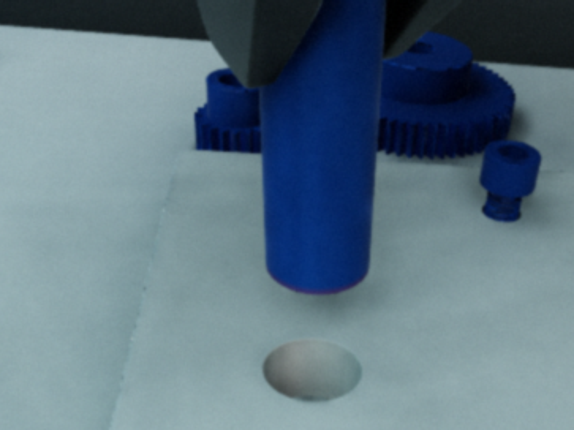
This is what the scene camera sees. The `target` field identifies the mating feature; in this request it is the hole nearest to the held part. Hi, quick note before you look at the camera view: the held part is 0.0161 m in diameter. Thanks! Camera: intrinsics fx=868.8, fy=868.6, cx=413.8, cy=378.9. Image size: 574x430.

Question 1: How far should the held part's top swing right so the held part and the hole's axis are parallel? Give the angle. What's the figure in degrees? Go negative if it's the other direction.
2
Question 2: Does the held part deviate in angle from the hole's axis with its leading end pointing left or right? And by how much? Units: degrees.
Right, 2°
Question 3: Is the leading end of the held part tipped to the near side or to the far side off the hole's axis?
Far side
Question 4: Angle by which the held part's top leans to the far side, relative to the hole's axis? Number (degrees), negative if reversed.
-3
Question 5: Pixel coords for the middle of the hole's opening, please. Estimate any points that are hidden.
x=312, y=368
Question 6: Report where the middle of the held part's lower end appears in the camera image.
x=317, y=265
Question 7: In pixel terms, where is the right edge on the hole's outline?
x=361, y=370
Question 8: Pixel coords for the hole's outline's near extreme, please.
x=311, y=400
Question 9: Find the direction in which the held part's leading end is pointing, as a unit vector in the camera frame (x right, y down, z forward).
[-0.09, 0.73, 0.68]
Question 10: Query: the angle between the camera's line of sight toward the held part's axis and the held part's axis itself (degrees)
54°
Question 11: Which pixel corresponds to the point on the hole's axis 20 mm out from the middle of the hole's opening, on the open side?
x=317, y=270
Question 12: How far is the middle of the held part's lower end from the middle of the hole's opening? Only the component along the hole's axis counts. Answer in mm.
21 mm
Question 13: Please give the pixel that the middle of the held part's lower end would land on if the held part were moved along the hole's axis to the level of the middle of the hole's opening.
x=313, y=369
